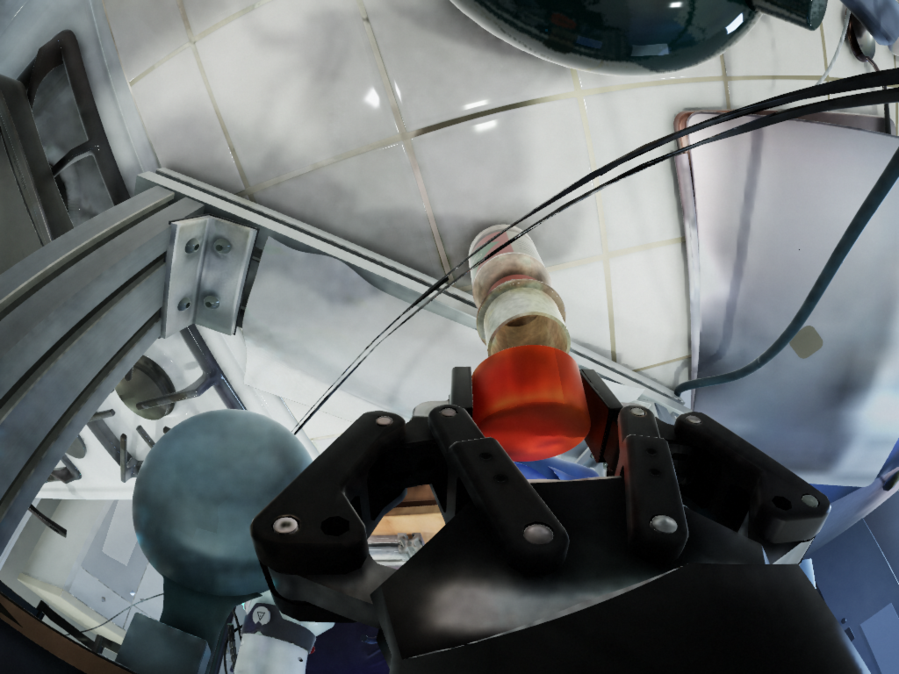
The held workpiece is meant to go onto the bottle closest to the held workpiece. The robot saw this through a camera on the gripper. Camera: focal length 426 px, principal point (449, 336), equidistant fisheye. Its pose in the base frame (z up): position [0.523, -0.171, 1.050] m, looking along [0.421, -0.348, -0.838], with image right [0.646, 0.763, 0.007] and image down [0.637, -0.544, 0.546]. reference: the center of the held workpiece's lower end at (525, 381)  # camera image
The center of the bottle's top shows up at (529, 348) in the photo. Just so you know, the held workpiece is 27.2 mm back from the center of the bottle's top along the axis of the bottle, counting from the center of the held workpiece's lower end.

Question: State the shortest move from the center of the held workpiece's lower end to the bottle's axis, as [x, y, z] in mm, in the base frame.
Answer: [7.0, 2.7, 0.0]

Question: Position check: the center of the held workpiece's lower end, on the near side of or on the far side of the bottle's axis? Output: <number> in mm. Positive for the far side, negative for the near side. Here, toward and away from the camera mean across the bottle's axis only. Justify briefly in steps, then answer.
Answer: Leading end at (525, 381), bottle at (529, 348)
Gap along the axis ≈ 27.2 mm
Pushed straight on, it lands at (515, 342)
Its miss has a component of 9.9 px to the near side
Scale that way ≈ 1.84 px/mm
Offset = 9.9 / 1.84 = 5.4 mm
So: -5.4

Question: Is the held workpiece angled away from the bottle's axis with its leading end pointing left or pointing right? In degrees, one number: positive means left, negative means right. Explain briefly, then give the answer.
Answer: Leading end at (525, 381)
20 mm back along its center line: (530, 425)
If it were straight, that would be at (533, 416)
The difference has a component of 4.8 px left
At about 2.81 px/mm, that's 4.8 / 2.81 = 1.7 mm
Its tail end leans asin(1.7 / 20) = 5° that way, so its leading end points right
So: -5

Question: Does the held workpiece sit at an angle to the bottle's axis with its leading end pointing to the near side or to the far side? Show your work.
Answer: Leading end at (525, 381)
20 mm back along its center line: (530, 425)
If it were straight, that would be at (533, 416)
The difference has a component of 8.8 px to the far side
At about 1.95 px/mm, that's 8.8 / 1.95 = 4.5 mm
Its tail end leans asin(4.5 / 20) = 13° that way, so its leading end points to the near side
So: Near side

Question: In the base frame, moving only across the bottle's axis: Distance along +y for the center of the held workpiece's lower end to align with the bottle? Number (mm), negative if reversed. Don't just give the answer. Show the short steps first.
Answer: Move right ≈ 5.2 mm, along [0.38, 0.92, 0.00]
Move to the far side ≈ 5.4 mm, along [0.92, -0.38, 0.00]
y: 5.2 × 0.92 + 5.4 × -0.38 = 2.7 mm
So: +2.7

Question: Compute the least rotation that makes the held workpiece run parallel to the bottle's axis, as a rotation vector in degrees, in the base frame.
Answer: [-10, -10, 0]

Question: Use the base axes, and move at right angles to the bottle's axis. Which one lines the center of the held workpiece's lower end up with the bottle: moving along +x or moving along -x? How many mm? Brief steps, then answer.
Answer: Move right ≈ 5.2 mm, along [0.38, 0.92, 0.00]
Move to the far side ≈ 5.4 mm, along [0.92, -0.38, 0.00]
x: 5.2 × 0.38 + 5.4 × 0.92 = 6.9 mm
So: +x, 6.9 mm

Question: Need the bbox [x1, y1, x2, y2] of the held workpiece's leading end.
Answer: [470, 344, 579, 411]

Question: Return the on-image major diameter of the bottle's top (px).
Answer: 84 px

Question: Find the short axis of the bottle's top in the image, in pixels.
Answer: 68 px

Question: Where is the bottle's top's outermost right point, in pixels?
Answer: (570, 337)

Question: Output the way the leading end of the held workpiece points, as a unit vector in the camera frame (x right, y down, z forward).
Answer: [0.01, -0.73, 0.68]

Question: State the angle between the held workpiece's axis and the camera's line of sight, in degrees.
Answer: 54°

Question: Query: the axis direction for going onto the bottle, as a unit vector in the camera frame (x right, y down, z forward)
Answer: [-0.01, -0.55, 0.84]

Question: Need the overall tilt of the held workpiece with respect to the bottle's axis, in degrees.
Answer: 14°
